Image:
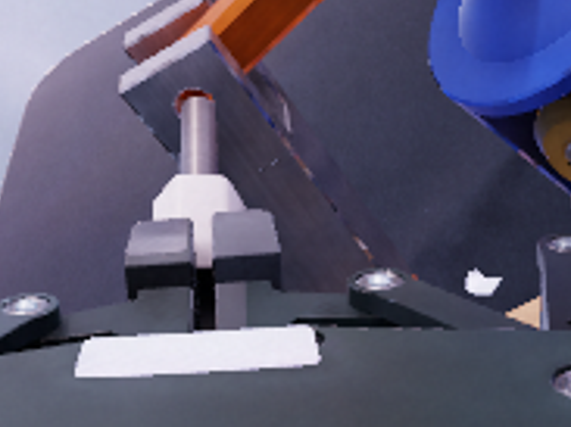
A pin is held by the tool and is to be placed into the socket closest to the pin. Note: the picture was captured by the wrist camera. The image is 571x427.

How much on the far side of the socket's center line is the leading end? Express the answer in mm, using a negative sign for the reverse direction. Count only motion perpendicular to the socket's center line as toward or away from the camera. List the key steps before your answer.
Leading end at [198, 108], socket at [193, 104]
Gap along the axis ≈ 5.1 mm
Pushed straight in, it lands at [198, 92]
Its miss has a component of 11.8 px to the near side
Scale that way ≈ 4.64 px/mm
Offset = 11.8 / 4.64 = 2.5 mm
Final answer: -2.5
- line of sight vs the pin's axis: 32 degrees
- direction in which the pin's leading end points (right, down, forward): [0.05, -0.56, 0.83]
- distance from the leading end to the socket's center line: 2.7 mm
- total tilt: 0 degrees
